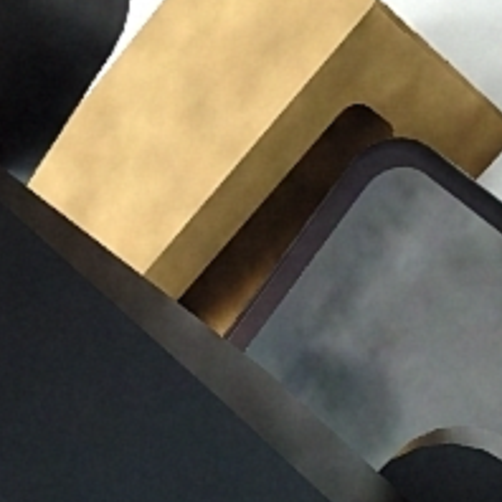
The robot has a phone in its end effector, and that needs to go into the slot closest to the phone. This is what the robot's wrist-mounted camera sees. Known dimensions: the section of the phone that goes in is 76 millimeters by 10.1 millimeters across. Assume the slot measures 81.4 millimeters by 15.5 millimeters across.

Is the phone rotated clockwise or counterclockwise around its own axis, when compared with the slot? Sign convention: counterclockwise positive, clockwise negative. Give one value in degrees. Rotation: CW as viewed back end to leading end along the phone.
0

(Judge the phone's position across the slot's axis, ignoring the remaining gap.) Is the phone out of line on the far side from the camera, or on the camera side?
On the camera side, 1 mm.

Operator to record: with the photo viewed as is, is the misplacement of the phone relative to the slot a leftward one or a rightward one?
Rightward

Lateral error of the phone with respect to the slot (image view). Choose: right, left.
Right

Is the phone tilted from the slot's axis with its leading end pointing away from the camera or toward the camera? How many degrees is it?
5° toward

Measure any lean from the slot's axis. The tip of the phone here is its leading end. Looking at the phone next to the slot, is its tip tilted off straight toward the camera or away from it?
Its tip is tilted off toward the camera.

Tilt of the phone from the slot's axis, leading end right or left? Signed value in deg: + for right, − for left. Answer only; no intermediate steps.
-9

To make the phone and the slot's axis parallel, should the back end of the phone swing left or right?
left

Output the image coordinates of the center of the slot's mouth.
(231, 283)

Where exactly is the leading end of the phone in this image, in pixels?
(266, 292)

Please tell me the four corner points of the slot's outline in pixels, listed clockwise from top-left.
(354, 96), (402, 132), (124, 445), (64, 429)

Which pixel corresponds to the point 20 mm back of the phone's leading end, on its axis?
(338, 359)

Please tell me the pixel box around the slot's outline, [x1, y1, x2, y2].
[64, 96, 402, 445]

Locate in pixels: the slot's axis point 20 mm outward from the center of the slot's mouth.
(282, 354)

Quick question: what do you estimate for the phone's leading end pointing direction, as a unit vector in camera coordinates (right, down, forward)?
[-0.65, -0.59, 0.47]

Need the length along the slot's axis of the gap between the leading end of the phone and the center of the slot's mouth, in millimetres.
8

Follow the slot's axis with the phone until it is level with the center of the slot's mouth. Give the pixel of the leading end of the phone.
(247, 266)

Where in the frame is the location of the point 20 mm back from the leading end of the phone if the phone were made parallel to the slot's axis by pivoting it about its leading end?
(321, 366)
